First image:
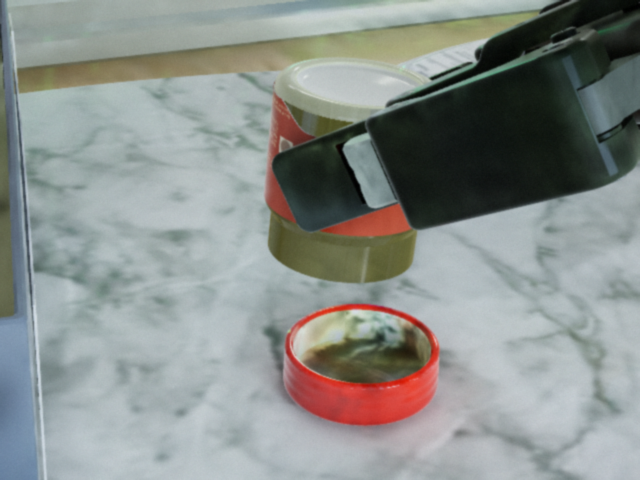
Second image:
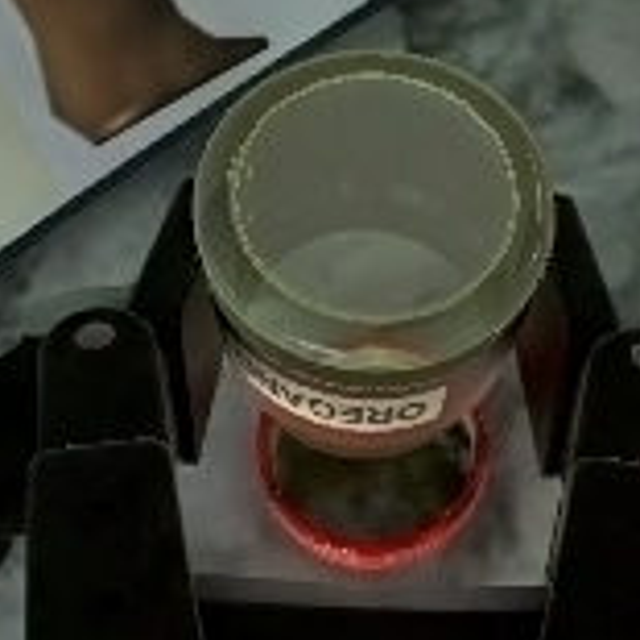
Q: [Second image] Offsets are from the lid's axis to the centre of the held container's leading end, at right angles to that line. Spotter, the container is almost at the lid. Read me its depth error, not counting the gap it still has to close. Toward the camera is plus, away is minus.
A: -7.7 mm
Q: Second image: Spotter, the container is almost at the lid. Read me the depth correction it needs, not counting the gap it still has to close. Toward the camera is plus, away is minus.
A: +7.7 mm
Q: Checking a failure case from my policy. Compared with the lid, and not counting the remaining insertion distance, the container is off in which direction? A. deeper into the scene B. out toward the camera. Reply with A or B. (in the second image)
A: A
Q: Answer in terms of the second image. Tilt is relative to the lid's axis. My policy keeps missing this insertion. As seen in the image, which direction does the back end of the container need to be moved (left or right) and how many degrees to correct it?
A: Left, 4 degrees
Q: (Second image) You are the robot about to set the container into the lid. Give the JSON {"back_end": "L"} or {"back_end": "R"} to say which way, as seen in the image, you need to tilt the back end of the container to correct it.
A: {"back_end": "L"}
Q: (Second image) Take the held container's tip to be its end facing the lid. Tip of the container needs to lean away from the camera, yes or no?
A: No
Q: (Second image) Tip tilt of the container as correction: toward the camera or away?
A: As correction, the tip should be tilted 3° toward the camera.
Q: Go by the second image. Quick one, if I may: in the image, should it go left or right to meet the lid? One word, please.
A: left
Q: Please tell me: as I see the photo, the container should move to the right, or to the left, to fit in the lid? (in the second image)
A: To the left
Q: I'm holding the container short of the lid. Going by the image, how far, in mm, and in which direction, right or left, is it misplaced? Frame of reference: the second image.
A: 1.1 mm, right
